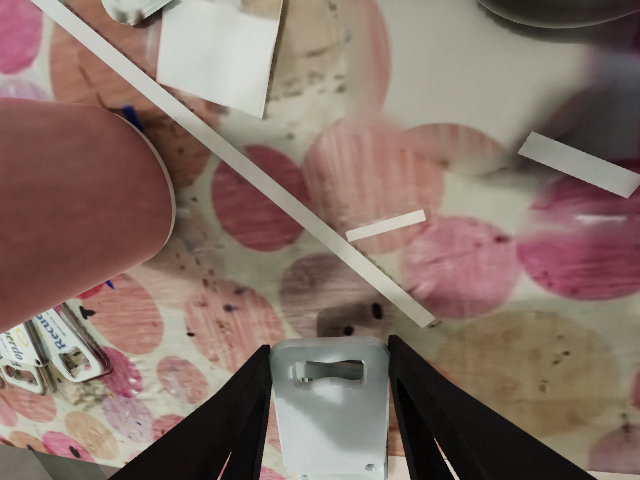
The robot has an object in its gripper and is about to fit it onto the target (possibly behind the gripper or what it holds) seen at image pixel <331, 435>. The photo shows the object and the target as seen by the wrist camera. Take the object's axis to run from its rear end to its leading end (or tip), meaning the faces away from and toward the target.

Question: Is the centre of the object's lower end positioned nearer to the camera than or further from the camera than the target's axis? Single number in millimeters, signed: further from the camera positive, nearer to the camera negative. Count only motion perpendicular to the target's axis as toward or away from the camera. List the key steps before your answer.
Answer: Leading end at [331, 407], target at [331, 435]
Gap along the axis ≈ 9.0 mm
Pushed straight on, it lands at [335, 389]
Its miss has a component of 44.9 px nearer to the camera
Scale that way ≈ 1.5 px/mm
Offset = 44.9 / 1.5 = 29.9 mm
=> -29.9

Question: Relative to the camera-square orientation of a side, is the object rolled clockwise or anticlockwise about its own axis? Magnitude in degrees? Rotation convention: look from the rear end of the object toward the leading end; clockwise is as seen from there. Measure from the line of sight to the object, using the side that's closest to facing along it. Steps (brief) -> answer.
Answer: Across its leading end, its midline runs from [277, 408] to [386, 405]
Square to the camera, that would run from [277, 408] to [386, 406]
So it's rolled about 1° anticlockwise
=> anticlockwise, 1°

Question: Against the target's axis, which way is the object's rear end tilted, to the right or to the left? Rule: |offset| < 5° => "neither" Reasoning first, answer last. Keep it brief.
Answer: Leading end at [331, 407]
10 mm back along its center line: [332, 430]
If it were straight, that would be at [325, 429]
The difference has a component of 6.5 px to the right
At about 2.64 px/mm, that's 6.5 / 2.64 = 2.5 mm
Its rear end leans asin(2.5 / 10) = 14° that way, so its leading end points to the left
=> right

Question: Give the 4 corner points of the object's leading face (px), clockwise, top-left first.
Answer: [267, 337], [389, 333], [383, 463], [285, 465]

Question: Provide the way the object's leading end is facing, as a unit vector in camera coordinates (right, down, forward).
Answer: [0.01, -0.37, 0.93]

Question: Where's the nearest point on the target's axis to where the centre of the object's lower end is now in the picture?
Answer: [327, 454]
